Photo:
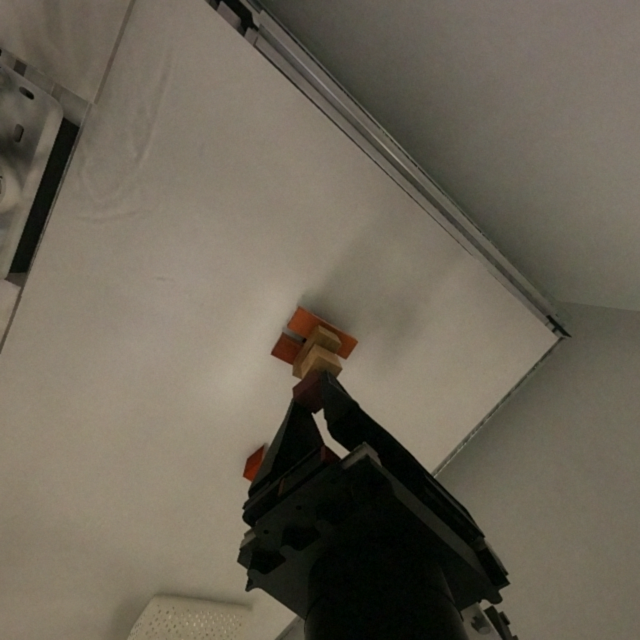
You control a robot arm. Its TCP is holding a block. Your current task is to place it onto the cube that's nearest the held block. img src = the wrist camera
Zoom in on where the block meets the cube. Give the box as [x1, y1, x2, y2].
[260, 330, 360, 430]
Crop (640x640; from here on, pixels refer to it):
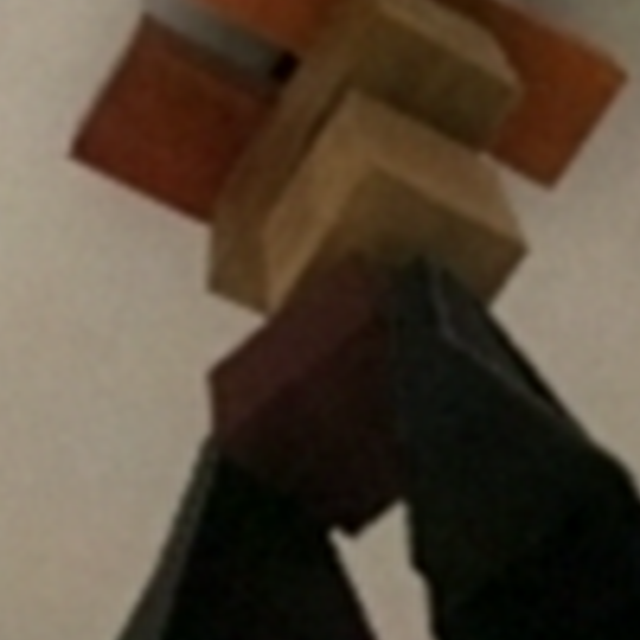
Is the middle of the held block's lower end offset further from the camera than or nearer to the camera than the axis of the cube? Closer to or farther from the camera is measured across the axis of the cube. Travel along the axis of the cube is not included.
further
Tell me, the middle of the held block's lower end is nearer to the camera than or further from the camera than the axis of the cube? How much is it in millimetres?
further, 7.1 mm
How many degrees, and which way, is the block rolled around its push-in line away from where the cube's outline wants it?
16.3° clockwise.
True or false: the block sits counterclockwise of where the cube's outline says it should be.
False.
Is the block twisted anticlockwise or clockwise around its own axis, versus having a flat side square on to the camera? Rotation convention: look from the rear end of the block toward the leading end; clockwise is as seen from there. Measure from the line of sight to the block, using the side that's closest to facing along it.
anticlockwise
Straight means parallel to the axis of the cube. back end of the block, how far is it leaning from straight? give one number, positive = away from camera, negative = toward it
+8.2°
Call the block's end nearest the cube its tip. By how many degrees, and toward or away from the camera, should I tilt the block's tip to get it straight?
8.2 degrees, away from the camera.
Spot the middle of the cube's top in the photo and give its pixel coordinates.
(401, 286)
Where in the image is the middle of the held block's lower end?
(345, 359)
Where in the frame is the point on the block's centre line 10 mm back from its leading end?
(356, 409)
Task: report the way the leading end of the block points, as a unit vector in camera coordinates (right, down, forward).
[-0.18, -0.39, 0.90]
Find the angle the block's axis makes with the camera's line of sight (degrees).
43.3 degrees
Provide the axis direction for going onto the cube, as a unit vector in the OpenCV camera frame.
[-0.12, -0.27, 0.96]
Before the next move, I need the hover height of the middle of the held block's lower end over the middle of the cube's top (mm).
4.4 mm
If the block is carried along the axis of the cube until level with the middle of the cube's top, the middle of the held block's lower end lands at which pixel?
(342, 341)
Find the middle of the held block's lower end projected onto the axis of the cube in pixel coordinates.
(405, 302)
